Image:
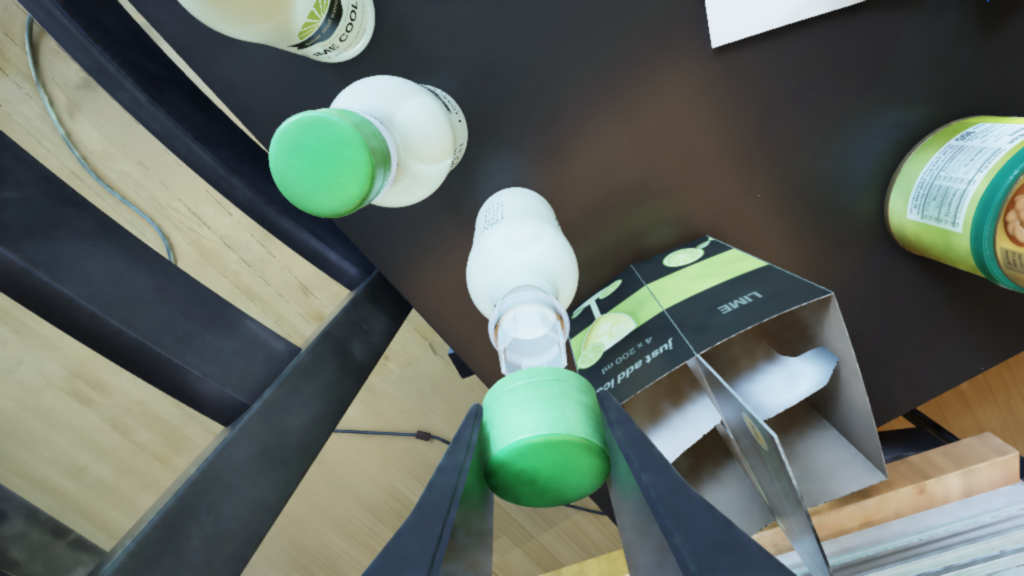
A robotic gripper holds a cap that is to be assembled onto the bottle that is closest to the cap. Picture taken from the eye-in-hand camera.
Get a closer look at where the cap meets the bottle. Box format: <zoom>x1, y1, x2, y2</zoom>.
<zoom>350, 210, 680, 540</zoom>
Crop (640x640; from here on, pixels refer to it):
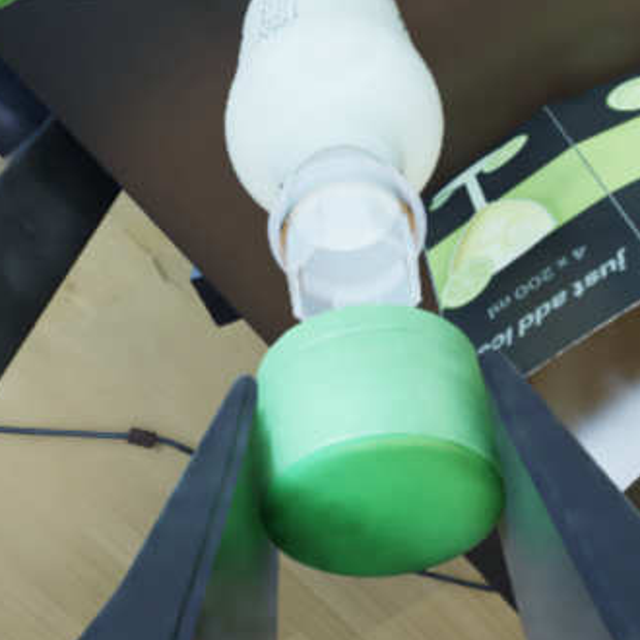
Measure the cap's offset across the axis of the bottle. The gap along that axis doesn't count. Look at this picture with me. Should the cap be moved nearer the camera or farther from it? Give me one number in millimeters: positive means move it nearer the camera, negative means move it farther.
-4.6 mm
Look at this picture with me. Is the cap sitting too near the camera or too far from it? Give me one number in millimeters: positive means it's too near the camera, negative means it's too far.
+4.6 mm
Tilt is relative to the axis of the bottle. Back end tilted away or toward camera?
away
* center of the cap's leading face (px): (368, 382)
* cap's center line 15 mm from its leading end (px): (382, 500)
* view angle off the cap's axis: 50 degrees
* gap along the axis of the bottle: 29.9 mm
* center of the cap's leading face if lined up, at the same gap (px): (371, 415)
